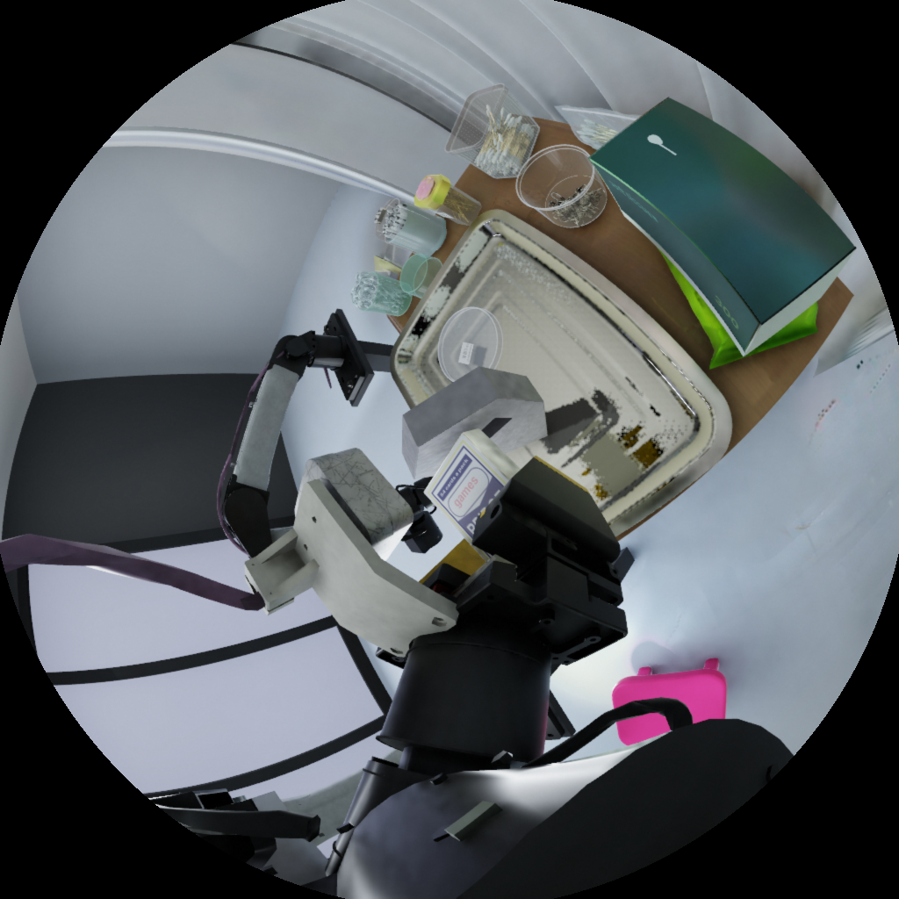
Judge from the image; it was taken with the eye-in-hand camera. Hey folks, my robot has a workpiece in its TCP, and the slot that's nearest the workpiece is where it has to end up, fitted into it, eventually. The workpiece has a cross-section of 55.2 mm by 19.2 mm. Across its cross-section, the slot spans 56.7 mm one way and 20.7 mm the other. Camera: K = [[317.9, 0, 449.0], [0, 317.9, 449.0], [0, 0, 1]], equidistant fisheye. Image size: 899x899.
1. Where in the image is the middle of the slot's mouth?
(477, 441)

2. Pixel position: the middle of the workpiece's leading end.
(449, 461)

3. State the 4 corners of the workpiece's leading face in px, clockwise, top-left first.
(461, 431), (478, 427), (439, 484), (422, 492)

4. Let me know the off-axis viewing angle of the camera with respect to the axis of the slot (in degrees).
71°

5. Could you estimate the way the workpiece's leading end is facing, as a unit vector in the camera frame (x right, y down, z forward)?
[-0.65, -0.68, 0.34]

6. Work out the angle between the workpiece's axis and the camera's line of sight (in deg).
72°

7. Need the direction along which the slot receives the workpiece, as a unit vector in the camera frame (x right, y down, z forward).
[-0.43, -0.83, 0.34]

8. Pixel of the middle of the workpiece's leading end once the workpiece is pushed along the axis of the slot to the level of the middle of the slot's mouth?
(444, 450)

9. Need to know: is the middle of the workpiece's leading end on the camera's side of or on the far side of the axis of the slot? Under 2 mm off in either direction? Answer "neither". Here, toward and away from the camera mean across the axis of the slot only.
camera's side

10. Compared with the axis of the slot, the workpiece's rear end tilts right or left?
right

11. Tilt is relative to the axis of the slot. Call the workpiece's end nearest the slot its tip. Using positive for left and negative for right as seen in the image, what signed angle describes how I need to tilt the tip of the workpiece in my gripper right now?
-16°

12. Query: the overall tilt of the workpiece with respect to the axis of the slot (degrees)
16°
